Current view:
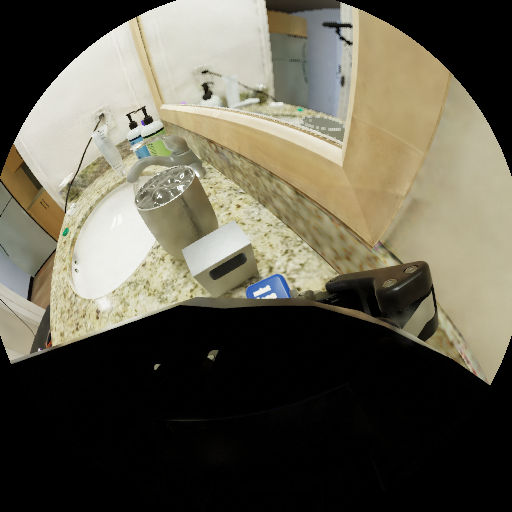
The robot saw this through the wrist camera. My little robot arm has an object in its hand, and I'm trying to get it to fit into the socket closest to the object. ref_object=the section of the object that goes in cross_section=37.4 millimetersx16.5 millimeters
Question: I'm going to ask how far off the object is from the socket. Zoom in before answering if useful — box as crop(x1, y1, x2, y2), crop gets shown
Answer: crop(150, 200, 280, 330)
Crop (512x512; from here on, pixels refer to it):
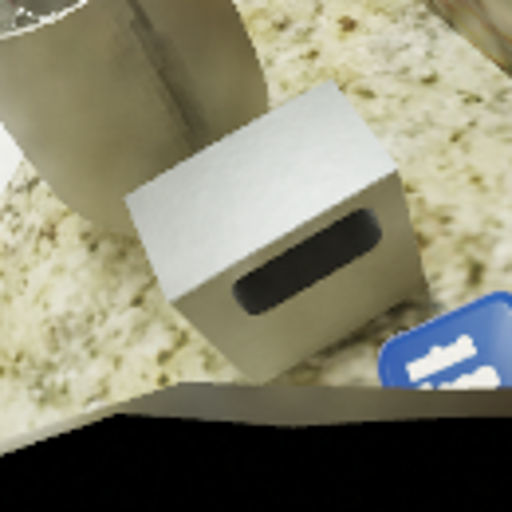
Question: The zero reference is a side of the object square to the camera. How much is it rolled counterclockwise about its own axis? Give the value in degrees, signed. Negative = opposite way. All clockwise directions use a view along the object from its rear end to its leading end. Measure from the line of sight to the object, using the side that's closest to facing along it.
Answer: +10
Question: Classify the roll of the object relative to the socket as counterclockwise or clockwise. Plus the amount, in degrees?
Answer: Counterclockwise, 13°
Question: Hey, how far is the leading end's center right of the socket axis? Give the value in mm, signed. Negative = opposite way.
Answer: +20.4
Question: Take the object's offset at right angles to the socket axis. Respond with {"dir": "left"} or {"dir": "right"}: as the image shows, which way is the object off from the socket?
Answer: {"dir": "right"}
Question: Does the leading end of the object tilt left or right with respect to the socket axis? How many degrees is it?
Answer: Right, 14°
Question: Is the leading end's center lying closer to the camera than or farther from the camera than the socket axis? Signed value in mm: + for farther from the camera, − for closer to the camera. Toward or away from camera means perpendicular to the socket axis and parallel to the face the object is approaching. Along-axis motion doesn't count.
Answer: -8.9
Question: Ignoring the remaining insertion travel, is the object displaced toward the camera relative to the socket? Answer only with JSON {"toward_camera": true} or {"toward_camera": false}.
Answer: {"toward_camera": true}
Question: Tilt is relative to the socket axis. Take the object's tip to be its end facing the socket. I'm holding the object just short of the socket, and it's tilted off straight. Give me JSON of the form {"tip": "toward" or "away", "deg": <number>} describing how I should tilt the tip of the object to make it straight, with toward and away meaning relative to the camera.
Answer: {"tip": "toward", "deg": 3}
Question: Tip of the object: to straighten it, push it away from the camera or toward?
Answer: Toward
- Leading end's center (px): (448, 321)
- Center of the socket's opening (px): (309, 263)
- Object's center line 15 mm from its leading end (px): (470, 380)
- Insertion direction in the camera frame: [-0.52, -0.70, 0.49]
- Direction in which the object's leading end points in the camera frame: [-0.29, -0.78, 0.55]
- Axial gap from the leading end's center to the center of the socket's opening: 38.1 mm
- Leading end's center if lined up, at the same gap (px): (382, 382)
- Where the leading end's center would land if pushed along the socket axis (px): (366, 203)
